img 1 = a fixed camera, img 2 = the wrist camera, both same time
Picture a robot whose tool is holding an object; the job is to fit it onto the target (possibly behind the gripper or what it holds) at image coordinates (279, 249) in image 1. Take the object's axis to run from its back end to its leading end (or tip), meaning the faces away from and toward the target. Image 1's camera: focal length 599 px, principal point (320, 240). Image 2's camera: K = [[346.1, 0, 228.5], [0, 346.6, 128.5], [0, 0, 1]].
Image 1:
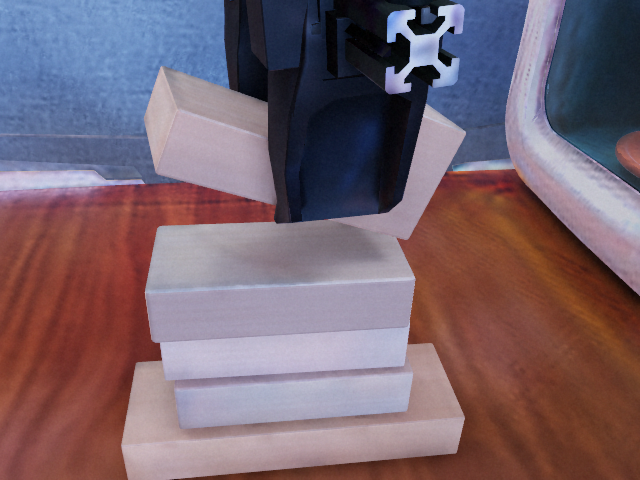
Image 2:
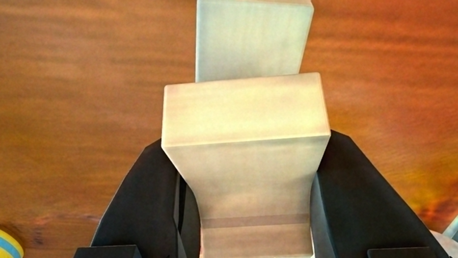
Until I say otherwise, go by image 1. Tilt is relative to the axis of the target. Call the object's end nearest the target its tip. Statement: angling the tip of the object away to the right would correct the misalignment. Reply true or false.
true
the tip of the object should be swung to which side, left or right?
right
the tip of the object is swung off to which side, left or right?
left
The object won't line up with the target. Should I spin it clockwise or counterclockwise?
Spin it 11° clockwise.
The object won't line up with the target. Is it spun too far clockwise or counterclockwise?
It's spun 11° too far counterclockwise.
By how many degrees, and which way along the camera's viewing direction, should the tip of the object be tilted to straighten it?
6° away from the camera
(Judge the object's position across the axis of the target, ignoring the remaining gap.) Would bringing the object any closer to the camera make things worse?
No
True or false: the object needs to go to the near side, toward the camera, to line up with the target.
True
